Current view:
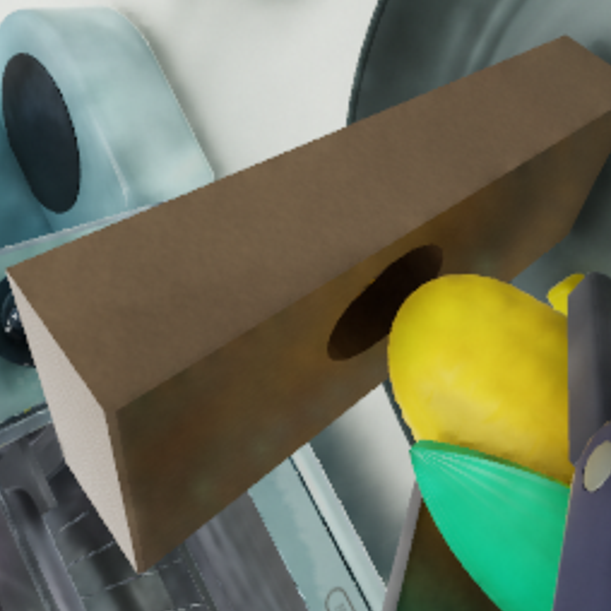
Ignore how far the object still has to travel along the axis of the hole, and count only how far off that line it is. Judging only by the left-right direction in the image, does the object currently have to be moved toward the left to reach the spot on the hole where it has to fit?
Yes
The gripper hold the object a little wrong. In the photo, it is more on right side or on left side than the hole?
Right side
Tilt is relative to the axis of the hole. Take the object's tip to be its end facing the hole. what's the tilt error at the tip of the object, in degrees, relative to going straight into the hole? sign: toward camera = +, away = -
+4°
